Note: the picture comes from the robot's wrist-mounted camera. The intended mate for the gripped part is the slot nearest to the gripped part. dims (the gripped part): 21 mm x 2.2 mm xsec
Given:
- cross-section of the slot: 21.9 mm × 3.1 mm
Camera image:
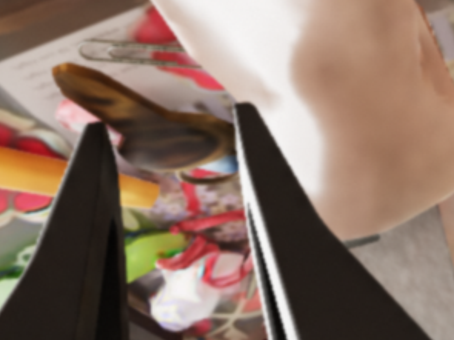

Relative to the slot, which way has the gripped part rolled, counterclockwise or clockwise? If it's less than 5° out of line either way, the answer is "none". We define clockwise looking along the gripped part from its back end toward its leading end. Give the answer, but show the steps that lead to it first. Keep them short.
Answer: Across its leading end, its midline runs from [214, 185] to [255, 171]
Matched to the slot, that would run from [214, 184] to [255, 171]
So it's rolled about 1° counterclockwise
Final answer: none

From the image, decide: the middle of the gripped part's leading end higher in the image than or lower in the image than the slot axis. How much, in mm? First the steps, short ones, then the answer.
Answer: Leading end at [234, 178], slot at [343, 245]
Gap along the axis ≈ 79.3 mm
Pushed straight in, it lands at [355, 255]
Its miss has a component of 11.7 px toward the bottom of the picture
Scale that way ≈ 3.57 px/mm
Offset = 11.7 / 3.57 = 3.3 mm
Final answer: 3.3 mm lower
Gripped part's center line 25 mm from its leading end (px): [170, 138]
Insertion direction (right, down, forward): [0.35, 0.39, 0.85]
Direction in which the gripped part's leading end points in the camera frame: [0.37, 0.39, 0.85]
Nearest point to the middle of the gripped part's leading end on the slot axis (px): [218, 164]
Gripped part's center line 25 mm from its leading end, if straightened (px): [171, 138]
